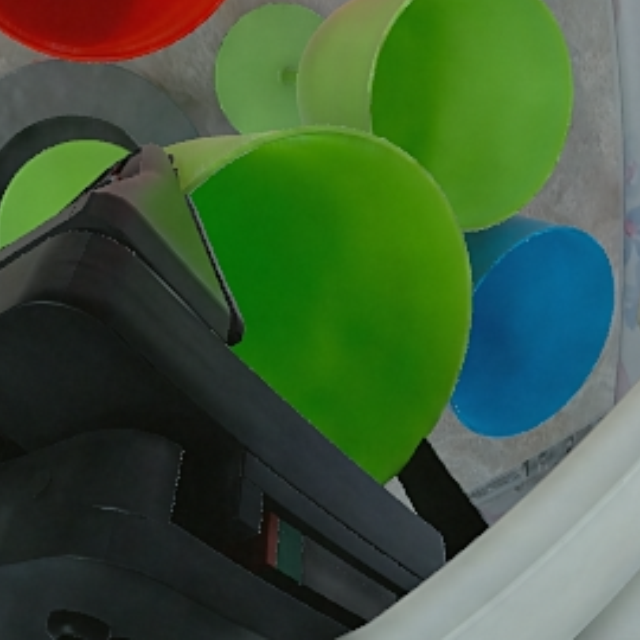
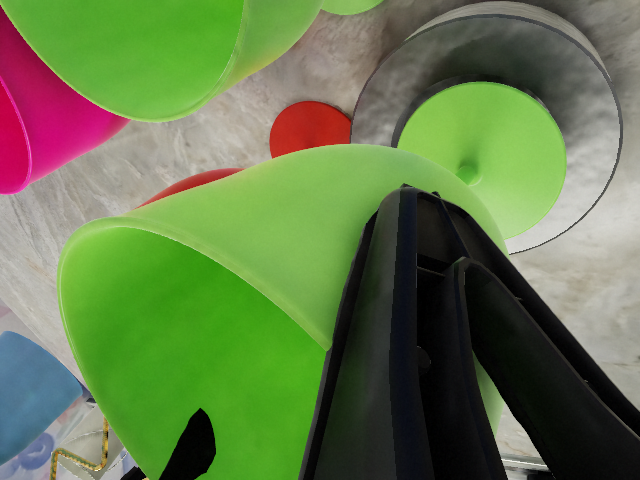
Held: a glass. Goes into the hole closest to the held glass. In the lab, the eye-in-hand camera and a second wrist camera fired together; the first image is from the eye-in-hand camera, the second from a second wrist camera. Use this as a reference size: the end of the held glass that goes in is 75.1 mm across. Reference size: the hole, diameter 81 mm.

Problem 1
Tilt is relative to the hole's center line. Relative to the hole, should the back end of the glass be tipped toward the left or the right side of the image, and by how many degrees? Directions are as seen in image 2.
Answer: Toward the right side, 10 degrees
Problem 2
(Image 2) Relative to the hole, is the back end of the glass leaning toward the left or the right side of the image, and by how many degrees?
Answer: Toward the left side, 10 degrees
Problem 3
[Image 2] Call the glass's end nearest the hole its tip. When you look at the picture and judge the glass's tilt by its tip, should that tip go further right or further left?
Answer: The tip should go further left.
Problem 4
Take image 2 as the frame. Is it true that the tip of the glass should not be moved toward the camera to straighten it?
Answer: No
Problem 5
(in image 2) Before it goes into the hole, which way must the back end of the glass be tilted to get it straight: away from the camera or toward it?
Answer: The back end must be tilted 6° away from the camera.
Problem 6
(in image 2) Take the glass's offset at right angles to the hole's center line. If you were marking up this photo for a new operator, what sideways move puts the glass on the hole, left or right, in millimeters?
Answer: Left, 3.6 mm
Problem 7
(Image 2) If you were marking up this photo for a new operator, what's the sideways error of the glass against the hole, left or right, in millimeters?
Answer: Right, 3.6 mm
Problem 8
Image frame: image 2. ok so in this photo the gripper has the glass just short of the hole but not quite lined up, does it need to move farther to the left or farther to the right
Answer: farther to the left
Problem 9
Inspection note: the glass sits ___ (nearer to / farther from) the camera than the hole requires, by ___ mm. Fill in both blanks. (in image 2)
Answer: Nearer to, 5.1 mm
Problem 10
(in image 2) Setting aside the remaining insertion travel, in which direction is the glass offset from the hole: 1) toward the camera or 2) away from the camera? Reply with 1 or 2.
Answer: 1
